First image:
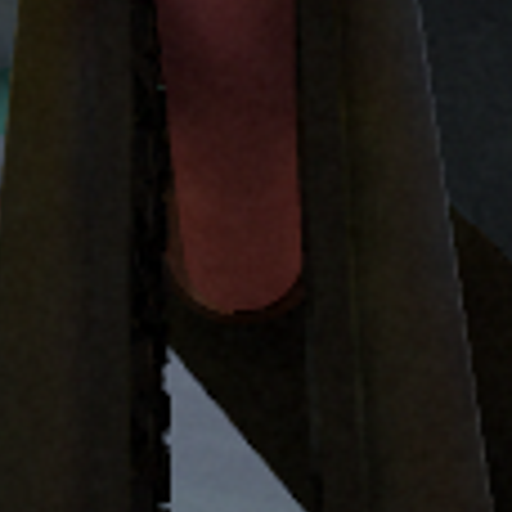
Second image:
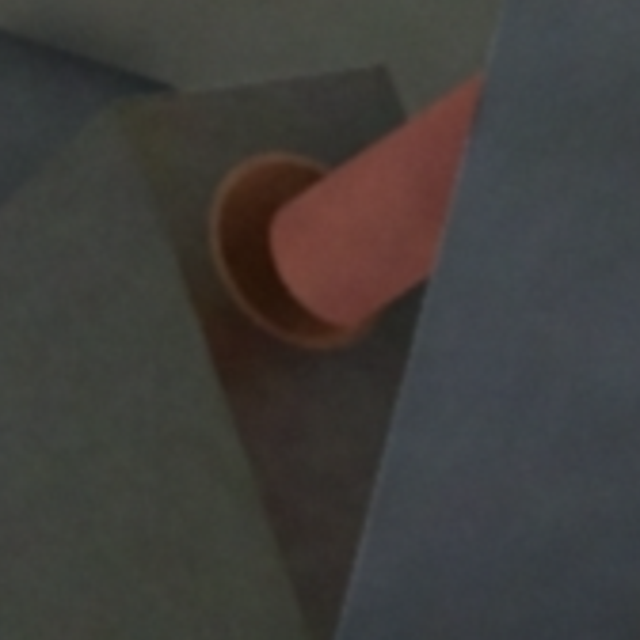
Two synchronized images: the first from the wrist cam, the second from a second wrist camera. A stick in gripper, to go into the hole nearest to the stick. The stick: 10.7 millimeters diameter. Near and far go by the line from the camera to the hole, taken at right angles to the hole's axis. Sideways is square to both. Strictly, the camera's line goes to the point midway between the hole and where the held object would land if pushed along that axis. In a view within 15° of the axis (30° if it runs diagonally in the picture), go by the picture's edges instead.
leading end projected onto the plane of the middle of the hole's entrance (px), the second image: (299, 279)
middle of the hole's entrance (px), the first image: (243, 229)
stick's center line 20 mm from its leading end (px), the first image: (236, 159)
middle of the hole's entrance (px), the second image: (301, 249)
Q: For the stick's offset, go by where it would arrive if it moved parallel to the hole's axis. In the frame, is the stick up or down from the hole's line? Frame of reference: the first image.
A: It's down from the line in the frame.
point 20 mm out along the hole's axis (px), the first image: (196, 187)
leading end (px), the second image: (318, 265)
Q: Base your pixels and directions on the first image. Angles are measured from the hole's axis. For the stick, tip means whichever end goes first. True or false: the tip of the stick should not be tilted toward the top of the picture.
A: False
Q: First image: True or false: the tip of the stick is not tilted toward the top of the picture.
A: True
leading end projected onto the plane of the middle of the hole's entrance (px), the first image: (250, 258)
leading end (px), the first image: (243, 253)
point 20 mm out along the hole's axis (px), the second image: (436, 147)
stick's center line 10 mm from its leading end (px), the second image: (406, 206)
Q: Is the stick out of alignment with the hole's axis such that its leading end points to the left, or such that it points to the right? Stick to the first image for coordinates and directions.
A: left
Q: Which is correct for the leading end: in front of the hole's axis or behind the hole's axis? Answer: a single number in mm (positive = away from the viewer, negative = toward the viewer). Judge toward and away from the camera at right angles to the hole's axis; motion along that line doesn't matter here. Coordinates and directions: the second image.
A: -2
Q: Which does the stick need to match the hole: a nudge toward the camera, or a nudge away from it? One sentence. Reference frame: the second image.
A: It needs a nudge away from the camera.
